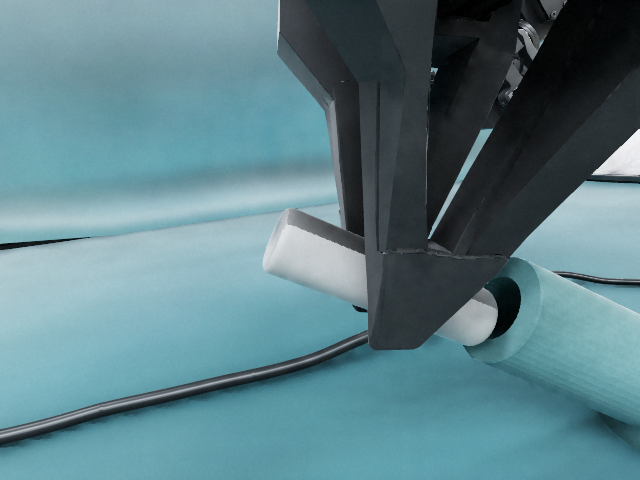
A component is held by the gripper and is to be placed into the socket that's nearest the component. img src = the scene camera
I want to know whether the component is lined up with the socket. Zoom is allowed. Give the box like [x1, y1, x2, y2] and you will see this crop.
[250, 150, 540, 440]
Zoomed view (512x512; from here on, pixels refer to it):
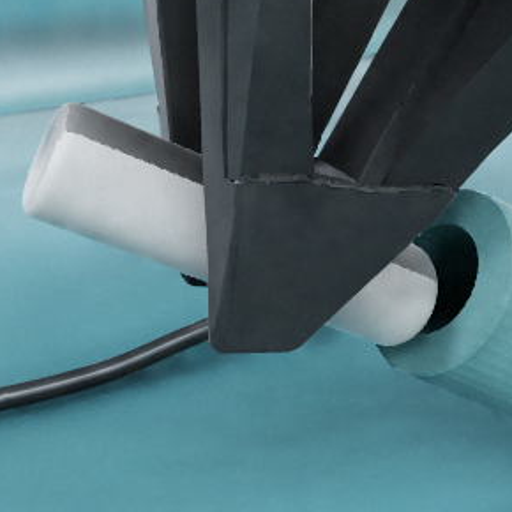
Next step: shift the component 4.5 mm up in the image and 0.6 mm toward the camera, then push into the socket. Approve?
Not yet. Swing the component's tail end 5.6° away from the camera, pivoting on its leading end. Then make that move, and guide it straight in.
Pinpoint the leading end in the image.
(401, 296)
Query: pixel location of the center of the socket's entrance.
(431, 277)
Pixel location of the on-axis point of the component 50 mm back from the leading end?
(103, 178)
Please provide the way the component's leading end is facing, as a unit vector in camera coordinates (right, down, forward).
[0.90, 0.37, 0.24]
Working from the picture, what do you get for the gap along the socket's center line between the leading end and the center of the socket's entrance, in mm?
2.9 mm
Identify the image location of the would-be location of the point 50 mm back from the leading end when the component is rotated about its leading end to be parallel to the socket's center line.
(102, 164)
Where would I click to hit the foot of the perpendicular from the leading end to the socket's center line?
(415, 270)
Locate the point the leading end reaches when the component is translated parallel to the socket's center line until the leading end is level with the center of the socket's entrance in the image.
(417, 303)
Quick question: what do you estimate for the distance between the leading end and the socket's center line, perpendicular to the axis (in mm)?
4.5 mm
